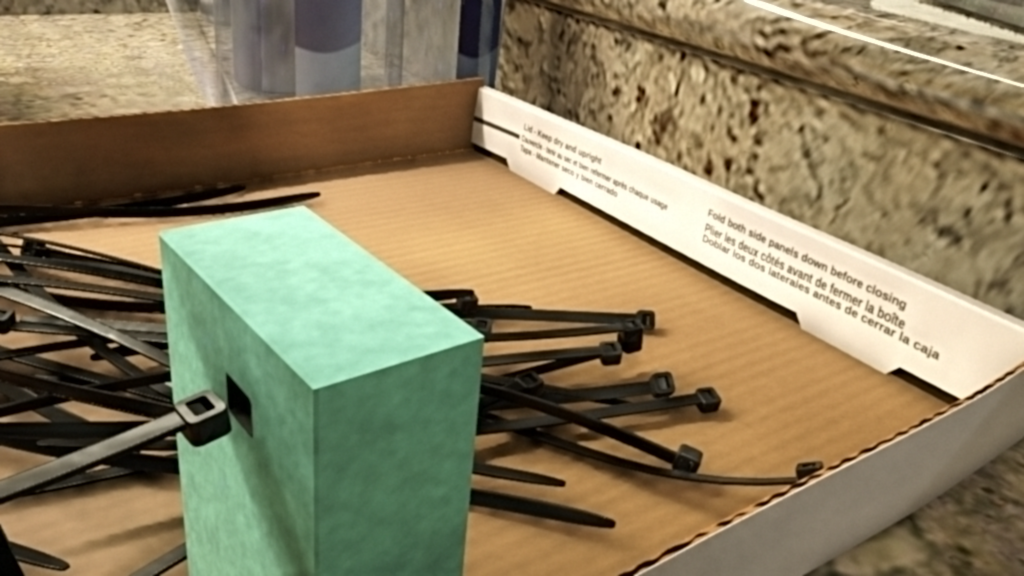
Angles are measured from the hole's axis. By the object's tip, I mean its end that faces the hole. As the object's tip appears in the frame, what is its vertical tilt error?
Tip tilted up
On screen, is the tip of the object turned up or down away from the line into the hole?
up
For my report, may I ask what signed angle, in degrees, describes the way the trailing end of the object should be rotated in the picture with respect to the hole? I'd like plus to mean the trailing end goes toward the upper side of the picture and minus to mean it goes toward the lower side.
+4°
